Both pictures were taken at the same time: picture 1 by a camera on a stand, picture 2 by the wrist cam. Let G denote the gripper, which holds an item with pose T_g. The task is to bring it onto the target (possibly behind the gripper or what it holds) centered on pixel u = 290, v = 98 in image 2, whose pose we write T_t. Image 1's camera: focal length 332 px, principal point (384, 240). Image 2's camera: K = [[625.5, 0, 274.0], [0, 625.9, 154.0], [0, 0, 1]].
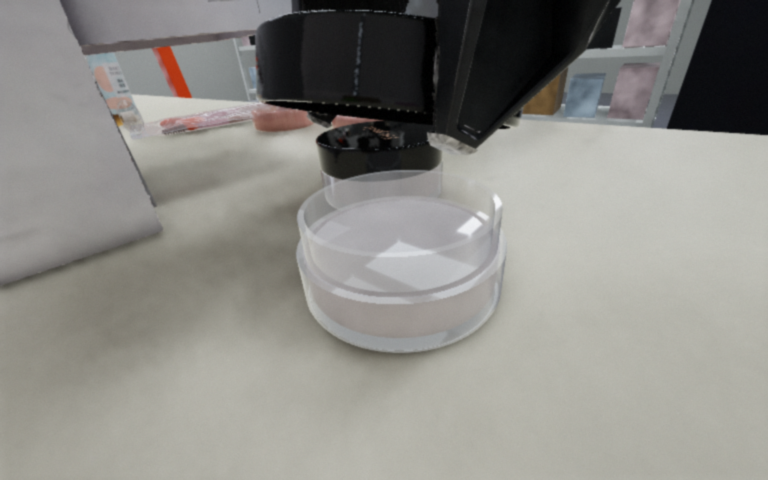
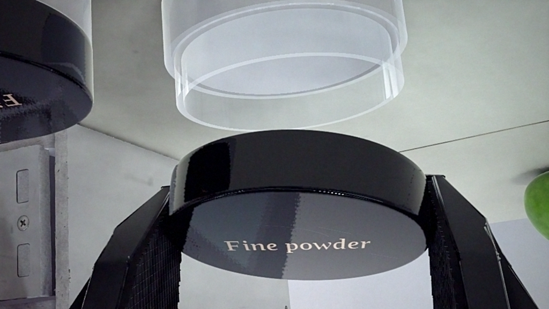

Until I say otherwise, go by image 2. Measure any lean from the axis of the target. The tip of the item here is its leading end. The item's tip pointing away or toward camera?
away
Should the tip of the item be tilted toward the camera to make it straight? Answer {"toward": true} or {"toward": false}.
{"toward": true}
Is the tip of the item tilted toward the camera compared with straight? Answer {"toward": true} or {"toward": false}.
{"toward": false}
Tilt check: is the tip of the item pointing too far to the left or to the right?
right
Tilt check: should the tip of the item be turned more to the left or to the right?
left
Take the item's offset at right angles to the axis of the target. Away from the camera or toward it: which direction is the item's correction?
Toward the camera.
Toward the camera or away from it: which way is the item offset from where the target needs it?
Away
